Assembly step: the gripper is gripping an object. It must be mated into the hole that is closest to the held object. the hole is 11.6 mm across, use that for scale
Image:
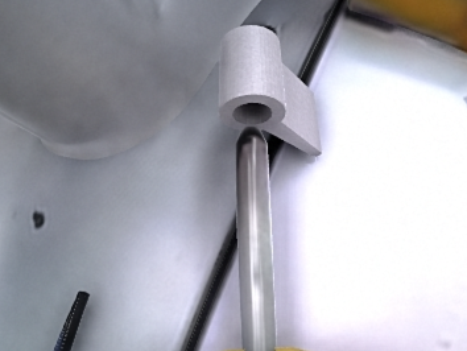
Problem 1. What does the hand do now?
Swing the object's back end 4.1 degrees towards the camera, pivoting on its leading end. Move the object 4.2 mm towards the camera. Then slide it straight in.
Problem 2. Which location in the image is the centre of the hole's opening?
[252, 114]
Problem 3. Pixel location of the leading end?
[250, 130]
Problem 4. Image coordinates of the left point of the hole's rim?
[232, 115]
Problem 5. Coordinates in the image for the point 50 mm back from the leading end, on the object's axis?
[257, 301]
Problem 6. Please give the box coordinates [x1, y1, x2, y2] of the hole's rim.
[232, 102, 272, 124]
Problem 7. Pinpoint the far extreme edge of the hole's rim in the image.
[252, 124]
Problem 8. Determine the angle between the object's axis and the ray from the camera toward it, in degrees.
62.5 degrees
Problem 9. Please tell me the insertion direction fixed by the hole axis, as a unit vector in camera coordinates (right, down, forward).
[-0.05, -0.98, 0.20]
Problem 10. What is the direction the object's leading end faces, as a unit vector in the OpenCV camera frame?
[-0.05, -0.99, 0.12]
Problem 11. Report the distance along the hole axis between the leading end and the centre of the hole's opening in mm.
3.2 mm
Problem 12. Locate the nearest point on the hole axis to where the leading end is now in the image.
[252, 123]
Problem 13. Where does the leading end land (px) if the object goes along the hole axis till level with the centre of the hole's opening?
[250, 121]
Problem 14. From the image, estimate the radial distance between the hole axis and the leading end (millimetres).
4.3 mm
